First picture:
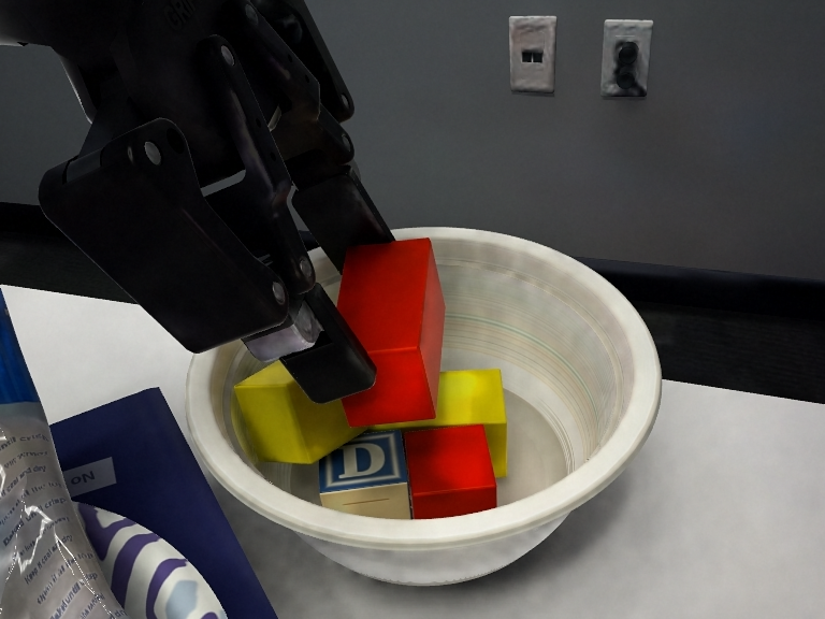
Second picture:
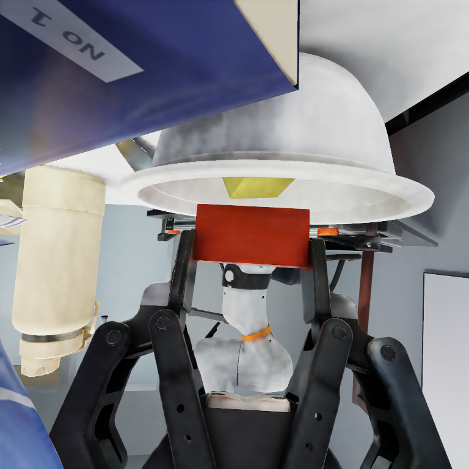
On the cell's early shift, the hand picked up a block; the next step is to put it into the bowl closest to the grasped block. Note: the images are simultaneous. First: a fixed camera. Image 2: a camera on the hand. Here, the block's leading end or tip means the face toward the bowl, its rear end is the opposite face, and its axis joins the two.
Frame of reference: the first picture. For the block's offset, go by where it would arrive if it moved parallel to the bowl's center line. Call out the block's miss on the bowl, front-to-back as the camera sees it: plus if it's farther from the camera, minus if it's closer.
-6.3 mm

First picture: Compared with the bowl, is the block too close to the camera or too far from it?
Too close

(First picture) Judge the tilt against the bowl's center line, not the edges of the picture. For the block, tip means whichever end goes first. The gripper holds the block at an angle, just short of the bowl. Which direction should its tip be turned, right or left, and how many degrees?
Left, 5.5 degrees

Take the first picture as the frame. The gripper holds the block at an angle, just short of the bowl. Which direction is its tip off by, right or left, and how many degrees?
Right, 5.5 degrees

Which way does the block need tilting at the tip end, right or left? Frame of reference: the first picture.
Left

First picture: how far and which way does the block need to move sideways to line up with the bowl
6.9 mm right

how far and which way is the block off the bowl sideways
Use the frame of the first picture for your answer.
6.9 mm left
